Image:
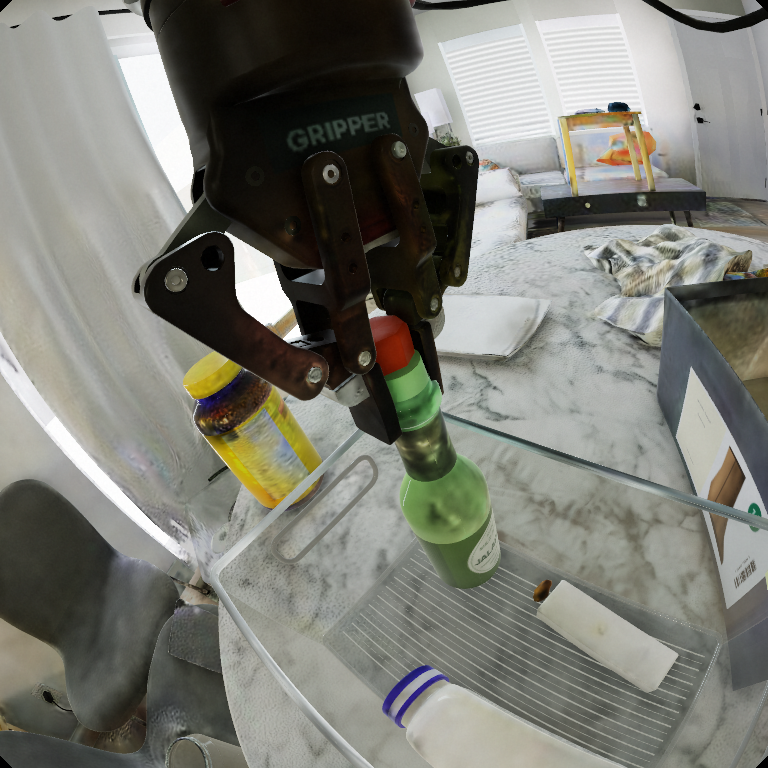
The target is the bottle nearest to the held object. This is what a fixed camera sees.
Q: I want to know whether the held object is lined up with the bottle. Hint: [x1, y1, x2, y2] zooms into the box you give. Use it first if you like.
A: [310, 290, 450, 430]
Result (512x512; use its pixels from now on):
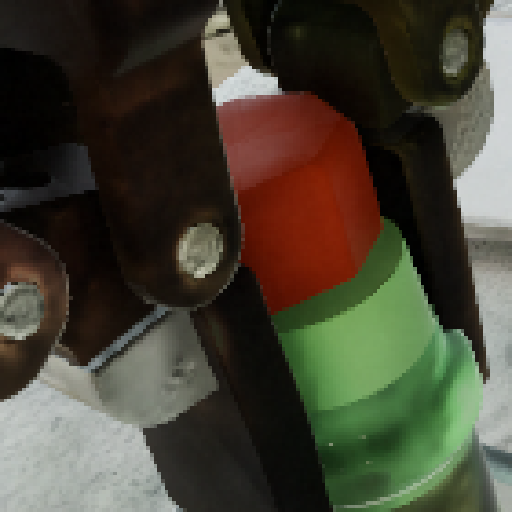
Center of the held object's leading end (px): (269, 250)
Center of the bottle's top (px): (303, 267)
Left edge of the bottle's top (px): (207, 306)
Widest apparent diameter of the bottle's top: 208 px
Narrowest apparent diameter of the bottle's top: 108 px
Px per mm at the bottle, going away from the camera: 5.0
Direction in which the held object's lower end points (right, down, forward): [0.26, 0.78, 0.57]
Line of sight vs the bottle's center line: 58 degrees
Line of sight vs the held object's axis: 59 degrees
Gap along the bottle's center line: 1 mm
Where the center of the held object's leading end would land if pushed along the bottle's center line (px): (273, 261)

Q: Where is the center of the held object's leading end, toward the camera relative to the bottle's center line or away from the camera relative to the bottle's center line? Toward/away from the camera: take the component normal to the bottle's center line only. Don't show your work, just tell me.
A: Away

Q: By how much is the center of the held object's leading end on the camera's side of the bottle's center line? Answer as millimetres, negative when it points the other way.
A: -3

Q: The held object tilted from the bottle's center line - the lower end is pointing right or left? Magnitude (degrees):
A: Left, 4 degrees

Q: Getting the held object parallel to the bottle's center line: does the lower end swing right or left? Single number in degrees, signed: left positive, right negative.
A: -4
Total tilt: 4 degrees
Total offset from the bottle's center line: 4 mm
